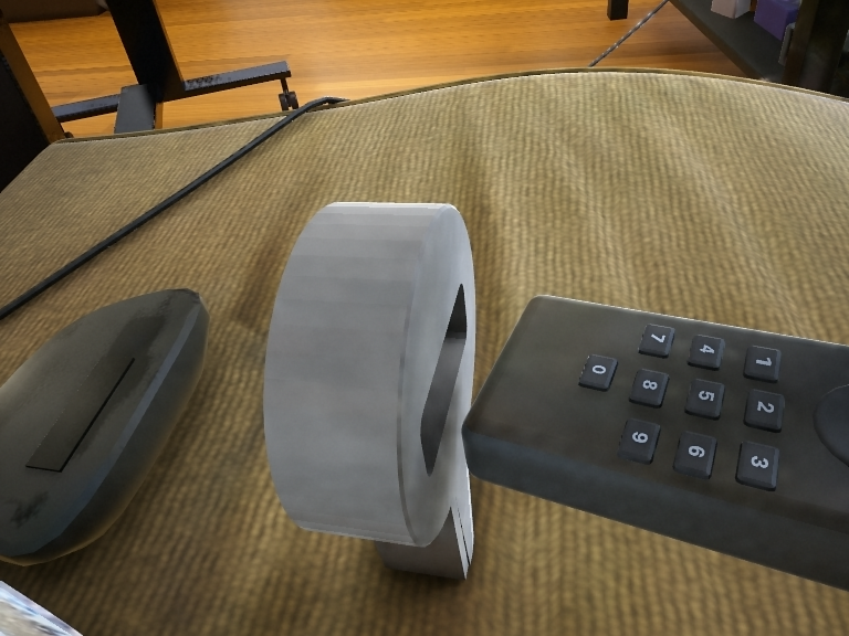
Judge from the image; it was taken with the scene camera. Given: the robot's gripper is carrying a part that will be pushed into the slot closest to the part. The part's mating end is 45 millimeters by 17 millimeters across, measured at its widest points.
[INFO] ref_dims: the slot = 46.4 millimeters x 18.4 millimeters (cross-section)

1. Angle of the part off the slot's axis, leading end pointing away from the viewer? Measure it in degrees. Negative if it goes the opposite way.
11
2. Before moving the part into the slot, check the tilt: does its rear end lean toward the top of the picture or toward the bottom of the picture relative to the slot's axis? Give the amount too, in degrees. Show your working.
Leading end at (498,377)
50 mm back along its center line: (752,435)
If it were straight, that would be at (749,397)
The difference has a component of 36.5 px toward the bottom of the picture
At about 5.25 px/mm, that's 36.5 / 5.25 = 7.0 mm
Its rear end leans asin(7.0 / 50) = 8° that way, so its leading end points toward the top of the picture
Answer: down, 8°
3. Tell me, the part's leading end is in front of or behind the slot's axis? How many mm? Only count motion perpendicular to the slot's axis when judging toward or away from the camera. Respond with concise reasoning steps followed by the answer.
Leading end at (498,377), slot at (447,372)
Gap along the axis ≈ 11.4 mm
Pushed straight in, it lands at (447,373)
Its miss has a component of 0.2 px away from the viewer
Scale that way ≈ 0.91 px/mm
Offset = 0.2 / 0.91 = 0.2 mm
Answer: behind, 0.2 mm
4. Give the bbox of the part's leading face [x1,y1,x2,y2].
[454, 290, 532, 476]
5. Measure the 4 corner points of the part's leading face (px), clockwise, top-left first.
(529,290), (532,339), (463,476), (454,427)
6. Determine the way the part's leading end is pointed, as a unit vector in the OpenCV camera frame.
[-0.89, -0.18, 0.42]
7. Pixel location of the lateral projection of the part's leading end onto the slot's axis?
(498,377)
